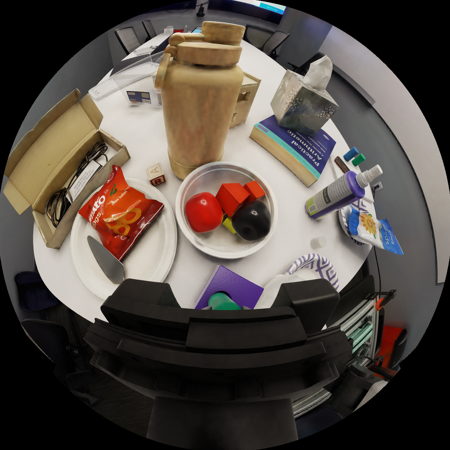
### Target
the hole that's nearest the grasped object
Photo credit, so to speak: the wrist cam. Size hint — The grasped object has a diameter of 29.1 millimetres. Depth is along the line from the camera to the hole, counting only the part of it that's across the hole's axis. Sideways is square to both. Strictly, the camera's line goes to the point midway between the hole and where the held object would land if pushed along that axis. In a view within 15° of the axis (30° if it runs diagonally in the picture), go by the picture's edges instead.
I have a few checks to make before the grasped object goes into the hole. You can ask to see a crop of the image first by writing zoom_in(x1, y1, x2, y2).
zoom_in(160, 250, 260, 350)
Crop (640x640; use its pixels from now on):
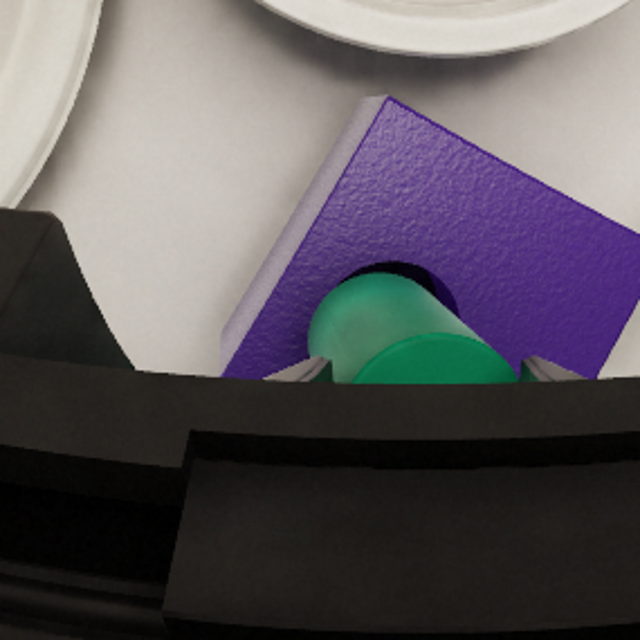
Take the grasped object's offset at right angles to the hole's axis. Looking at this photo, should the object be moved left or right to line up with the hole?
It should be moved right.
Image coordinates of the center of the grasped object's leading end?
[377, 338]
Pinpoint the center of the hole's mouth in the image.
[390, 329]
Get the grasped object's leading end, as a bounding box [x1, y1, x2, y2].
[307, 272, 445, 403]
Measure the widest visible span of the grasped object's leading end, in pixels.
139
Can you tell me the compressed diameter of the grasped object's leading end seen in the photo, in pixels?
129
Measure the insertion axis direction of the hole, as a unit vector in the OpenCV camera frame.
[-0.17, 0.27, 0.95]
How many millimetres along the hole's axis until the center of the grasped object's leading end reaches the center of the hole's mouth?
1.2 mm
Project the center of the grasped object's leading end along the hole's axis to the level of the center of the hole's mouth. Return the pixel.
[376, 337]
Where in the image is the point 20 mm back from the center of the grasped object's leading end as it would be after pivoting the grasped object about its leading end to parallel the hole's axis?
[392, 361]
